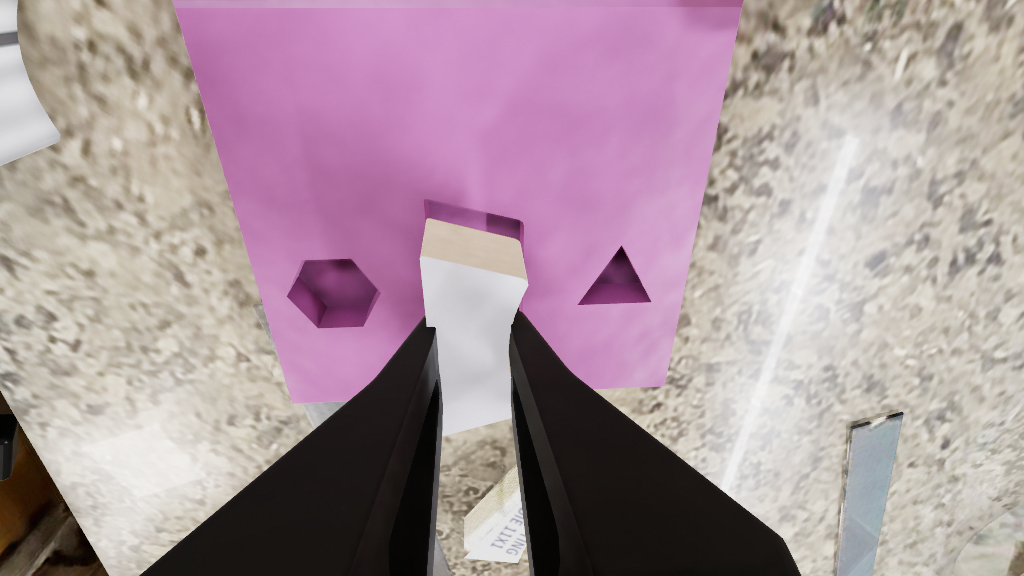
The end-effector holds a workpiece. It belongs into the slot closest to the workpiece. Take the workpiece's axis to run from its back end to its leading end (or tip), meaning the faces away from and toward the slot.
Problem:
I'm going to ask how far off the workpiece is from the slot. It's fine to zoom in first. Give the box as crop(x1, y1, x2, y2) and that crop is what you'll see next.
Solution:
crop(290, 40, 650, 400)
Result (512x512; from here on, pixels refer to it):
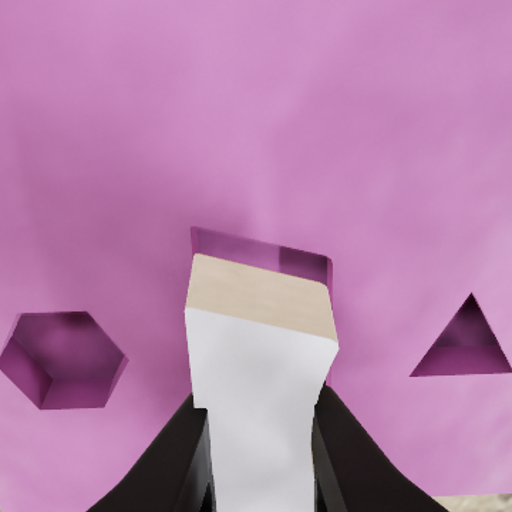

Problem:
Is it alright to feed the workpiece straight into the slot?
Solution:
Not yet. Shift the workpiece 2 mm away from the viewer. Then slide it straight in.

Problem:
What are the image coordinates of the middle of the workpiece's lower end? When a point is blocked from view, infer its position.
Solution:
[266, 381]

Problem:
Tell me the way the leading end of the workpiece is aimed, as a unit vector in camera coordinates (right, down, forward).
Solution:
[-0.07, -0.52, 0.85]

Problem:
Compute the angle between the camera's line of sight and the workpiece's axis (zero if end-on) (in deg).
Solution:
34

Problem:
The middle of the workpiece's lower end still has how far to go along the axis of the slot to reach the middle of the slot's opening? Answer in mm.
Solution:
12 mm

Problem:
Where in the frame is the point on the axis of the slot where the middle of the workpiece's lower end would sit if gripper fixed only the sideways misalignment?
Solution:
[268, 392]

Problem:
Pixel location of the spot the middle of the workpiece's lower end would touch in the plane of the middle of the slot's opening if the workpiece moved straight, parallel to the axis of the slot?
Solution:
[265, 345]

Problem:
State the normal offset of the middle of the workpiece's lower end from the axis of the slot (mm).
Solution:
2
